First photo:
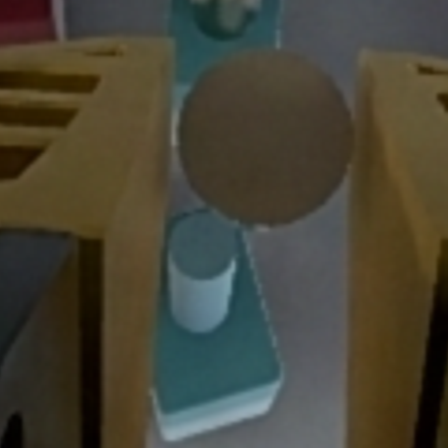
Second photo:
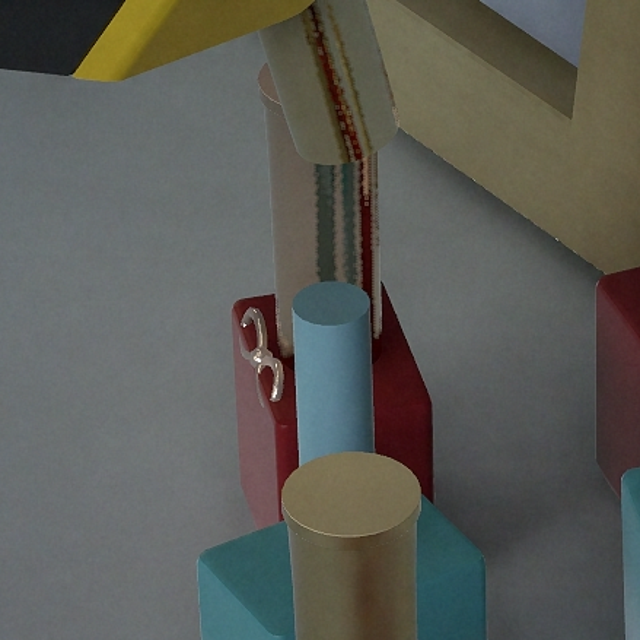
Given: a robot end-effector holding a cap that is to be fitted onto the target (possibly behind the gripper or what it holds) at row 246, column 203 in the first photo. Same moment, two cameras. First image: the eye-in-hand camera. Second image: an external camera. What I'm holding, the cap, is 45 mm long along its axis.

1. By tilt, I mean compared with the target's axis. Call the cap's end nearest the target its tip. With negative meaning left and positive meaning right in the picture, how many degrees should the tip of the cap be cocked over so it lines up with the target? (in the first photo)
-2°
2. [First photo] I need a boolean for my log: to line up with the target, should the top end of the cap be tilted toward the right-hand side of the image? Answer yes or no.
yes
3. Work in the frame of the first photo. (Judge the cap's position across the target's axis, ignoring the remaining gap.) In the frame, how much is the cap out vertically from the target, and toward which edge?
1 mm, toward the top edge
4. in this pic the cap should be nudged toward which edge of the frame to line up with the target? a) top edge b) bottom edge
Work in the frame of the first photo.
b
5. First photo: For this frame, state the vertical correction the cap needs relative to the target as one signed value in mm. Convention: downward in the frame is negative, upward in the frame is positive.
-1 mm
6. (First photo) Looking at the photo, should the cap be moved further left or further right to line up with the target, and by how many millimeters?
Further left, 5 mm
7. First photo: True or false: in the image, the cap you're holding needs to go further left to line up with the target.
True
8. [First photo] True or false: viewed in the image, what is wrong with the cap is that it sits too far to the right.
True
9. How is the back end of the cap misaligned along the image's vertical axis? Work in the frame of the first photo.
Tilted down
